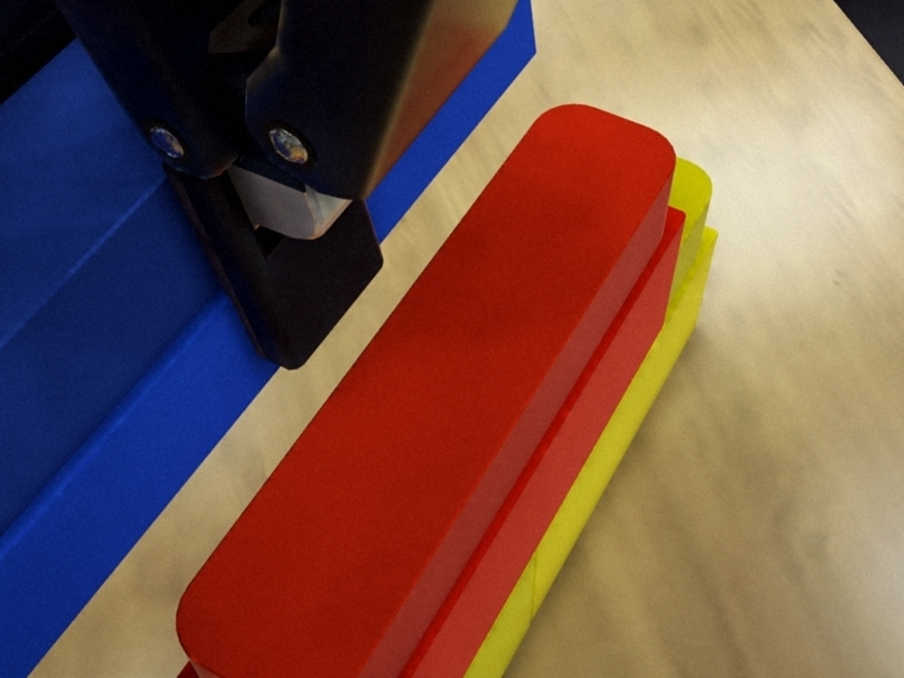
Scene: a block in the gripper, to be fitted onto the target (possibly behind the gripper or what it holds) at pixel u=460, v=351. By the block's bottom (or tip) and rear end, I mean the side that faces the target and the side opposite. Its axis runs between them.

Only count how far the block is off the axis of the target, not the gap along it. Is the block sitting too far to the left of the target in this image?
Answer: Yes

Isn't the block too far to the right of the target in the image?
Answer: No

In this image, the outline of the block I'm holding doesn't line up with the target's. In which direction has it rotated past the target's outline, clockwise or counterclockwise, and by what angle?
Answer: Clockwise, 3°.

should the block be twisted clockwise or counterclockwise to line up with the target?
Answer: counterclockwise

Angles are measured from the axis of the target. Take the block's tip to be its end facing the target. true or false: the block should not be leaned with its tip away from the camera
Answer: false

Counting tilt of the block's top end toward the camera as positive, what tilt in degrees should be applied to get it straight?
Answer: 2°

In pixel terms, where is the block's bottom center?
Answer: (233, 286)

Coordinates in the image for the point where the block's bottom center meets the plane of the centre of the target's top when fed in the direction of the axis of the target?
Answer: (253, 355)

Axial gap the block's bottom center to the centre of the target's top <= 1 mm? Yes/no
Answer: No

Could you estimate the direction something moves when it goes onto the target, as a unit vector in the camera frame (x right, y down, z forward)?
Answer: [0.01, 0.59, 0.81]
